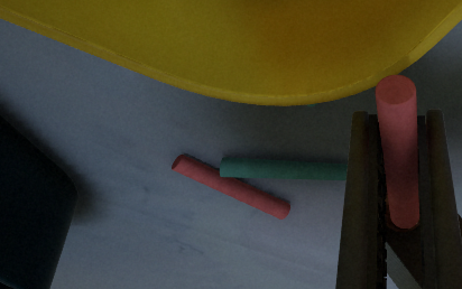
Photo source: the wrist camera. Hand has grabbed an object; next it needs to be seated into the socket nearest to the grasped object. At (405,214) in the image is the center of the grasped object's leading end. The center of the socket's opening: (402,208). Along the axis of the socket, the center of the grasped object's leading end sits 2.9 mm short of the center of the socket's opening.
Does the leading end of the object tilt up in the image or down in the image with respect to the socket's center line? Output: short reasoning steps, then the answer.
Leading end at (405,214)
50 mm back along its center line: (399,143)
If it were straight, that would be at (437,177)
The difference has a component of 34.4 px up in the image
At about 3.67 px/mm, that's 34.4 / 3.67 = 9.4 mm
Its rear end leans asin(9.4 / 50) = 11° that way, so its leading end points down in the image
Answer: down

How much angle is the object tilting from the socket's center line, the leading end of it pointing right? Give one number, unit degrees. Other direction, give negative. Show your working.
Leading end at (405,214)
50 mm back along its center line: (399,143)
If it were straight, that would be at (437,177)
The difference has a component of 35.9 px left
At about 3.76 px/mm, that's 35.9 / 3.76 = 9.5 mm
Its rear end leans asin(9.5 / 50) = 11° that way, so its leading end points right
Answer: 11

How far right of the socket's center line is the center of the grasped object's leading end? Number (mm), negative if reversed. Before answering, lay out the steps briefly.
Leading end at (405,214), socket at (402,208)
Gap along the axis ≈ 2.9 mm
Pushed straight in, it lands at (403,215)
Its miss has a component of 1.5 px right
Scale that way ≈ 2.67 px/mm
Offset = 1.5 / 2.67 = 0.6 mm
Answer: 0.6

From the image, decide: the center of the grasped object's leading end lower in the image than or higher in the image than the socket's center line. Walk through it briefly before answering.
Leading end at (405,214), socket at (402,208)
Gap along the axis ≈ 2.9 mm
Pushed straight in, it lands at (403,215)
Its miss has a component of 7.3 px down in the image
Scale that way ≈ 2.74 px/mm
Offset = 7.3 / 2.74 = 2.7 mm
Answer: lower
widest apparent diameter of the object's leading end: 30 px
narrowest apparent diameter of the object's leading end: 28 px
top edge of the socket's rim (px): (402,188)
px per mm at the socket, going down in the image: 2.7
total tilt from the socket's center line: 16°
